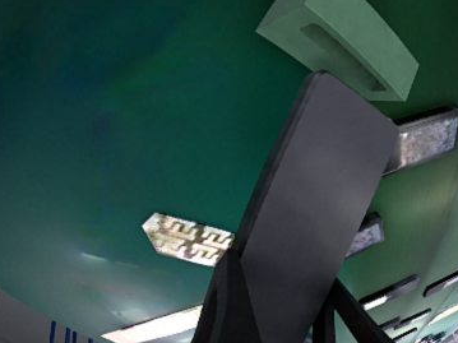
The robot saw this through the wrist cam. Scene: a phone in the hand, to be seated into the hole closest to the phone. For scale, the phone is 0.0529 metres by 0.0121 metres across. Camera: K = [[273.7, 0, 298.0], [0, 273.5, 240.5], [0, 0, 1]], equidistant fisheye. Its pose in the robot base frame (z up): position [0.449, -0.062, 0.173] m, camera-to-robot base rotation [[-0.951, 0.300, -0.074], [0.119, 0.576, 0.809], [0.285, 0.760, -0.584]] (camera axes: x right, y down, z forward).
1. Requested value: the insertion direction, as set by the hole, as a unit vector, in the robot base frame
[-0.64, -0.59, -0.50]
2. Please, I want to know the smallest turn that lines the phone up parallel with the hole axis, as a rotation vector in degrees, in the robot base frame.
[1, -1, -1]
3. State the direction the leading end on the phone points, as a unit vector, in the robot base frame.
[-0.64, -0.60, -0.48]
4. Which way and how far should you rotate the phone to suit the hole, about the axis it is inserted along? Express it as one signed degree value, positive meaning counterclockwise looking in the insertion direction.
-7.7°
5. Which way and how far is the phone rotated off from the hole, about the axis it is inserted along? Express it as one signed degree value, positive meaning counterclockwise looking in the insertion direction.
+7.7°
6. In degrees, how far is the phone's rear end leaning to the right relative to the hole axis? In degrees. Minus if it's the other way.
-0.1
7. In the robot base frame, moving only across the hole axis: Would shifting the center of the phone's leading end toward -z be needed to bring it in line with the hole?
yes
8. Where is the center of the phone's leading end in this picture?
(360, 99)
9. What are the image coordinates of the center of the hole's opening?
(347, 60)
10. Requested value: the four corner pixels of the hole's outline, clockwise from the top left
(297, 29), (315, 21), (388, 91), (369, 91)
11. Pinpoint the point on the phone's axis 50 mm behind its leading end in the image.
(316, 198)
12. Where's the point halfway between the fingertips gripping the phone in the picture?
(281, 269)
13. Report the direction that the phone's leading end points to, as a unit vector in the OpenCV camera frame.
[0.40, -0.90, -0.16]
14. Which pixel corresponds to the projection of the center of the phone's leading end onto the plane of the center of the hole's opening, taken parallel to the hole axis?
(372, 70)
